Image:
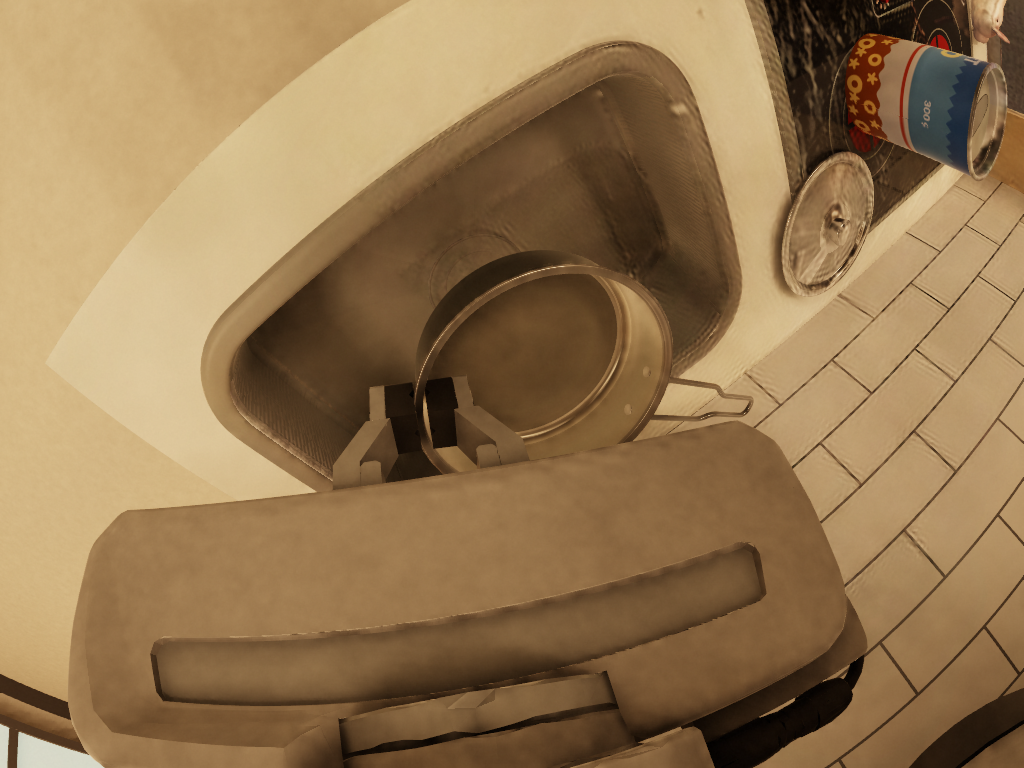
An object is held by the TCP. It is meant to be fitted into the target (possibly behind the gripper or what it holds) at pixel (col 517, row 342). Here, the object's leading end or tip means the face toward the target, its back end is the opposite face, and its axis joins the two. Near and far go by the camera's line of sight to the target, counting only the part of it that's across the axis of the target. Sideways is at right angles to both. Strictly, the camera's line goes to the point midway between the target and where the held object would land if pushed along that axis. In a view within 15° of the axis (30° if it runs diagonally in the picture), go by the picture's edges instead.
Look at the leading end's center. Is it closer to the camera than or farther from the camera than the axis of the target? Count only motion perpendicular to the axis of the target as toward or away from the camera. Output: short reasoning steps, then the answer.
Leading end at (526, 353), target at (517, 342)
Gap along the axis ≈ 21.7 mm
Pushed straight in, it lands at (507, 326)
Its miss has a component of 18.6 px closer to the camera
Scale that way ≈ 1.85 px/mm
Offset = 18.6 / 1.85 = 10.1 mm
So: closer

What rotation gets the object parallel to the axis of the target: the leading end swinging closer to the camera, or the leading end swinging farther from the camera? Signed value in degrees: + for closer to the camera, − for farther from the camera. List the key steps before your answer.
If it were straight, the object would be seen about 40° from end-on
It's seen about 37° from end-on
Its back end leans 40 - 37 = 3° closer to the camera, so its leading end points farther from the camera
So: 3

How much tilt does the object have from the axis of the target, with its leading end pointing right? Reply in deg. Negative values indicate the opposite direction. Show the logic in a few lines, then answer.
Leading end at (526, 353)
20 mm back along its center line: (544, 382)
If it were straight, that would be at (547, 383)
The difference has a component of 1.6 px left
At about 2.8 px/mm, that's 1.6 / 2.8 = 0.6 mm
Its back end leans asin(0.6 / 20) = 2° that way, so its leading end points right
So: 2
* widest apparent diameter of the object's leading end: 215 px
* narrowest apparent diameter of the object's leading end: 173 px
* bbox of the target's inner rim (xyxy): [193, 45, 740, 542]
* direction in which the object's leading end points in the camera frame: [-0.30, -0.56, 0.77]
